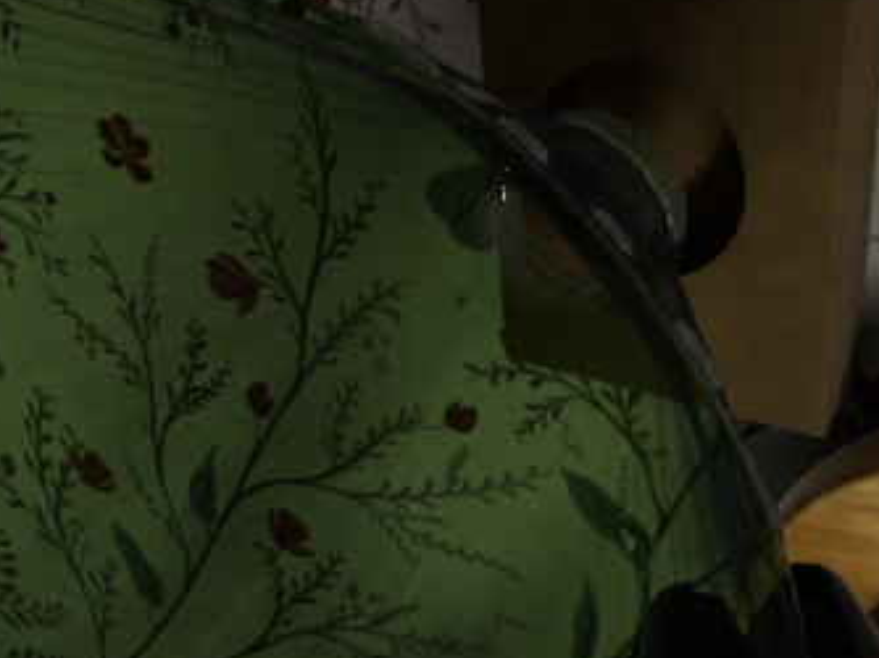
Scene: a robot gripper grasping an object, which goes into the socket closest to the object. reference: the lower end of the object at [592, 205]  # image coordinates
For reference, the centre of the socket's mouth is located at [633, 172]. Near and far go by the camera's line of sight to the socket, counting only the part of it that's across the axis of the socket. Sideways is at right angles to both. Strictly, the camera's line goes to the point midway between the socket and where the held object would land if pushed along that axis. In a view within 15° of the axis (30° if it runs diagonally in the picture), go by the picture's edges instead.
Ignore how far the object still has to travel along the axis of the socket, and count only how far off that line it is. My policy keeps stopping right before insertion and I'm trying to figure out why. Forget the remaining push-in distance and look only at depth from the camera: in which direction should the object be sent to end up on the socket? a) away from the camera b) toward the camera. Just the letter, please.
b

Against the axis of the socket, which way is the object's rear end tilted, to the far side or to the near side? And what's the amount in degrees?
near side, 6.0°

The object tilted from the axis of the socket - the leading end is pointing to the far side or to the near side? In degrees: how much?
far side, 6.0°

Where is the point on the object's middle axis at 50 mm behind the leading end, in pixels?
[399, 377]

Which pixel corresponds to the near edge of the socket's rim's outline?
[715, 106]

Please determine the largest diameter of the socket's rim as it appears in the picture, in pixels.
237 px

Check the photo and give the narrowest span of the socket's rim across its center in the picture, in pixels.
196 px

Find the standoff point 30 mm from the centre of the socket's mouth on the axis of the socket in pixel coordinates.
[529, 257]

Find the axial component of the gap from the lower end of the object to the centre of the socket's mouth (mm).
7.4 mm

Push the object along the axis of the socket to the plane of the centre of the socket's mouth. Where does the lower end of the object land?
[615, 187]

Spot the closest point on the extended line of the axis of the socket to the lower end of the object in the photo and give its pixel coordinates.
[611, 190]

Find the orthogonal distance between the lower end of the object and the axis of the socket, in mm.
4.4 mm
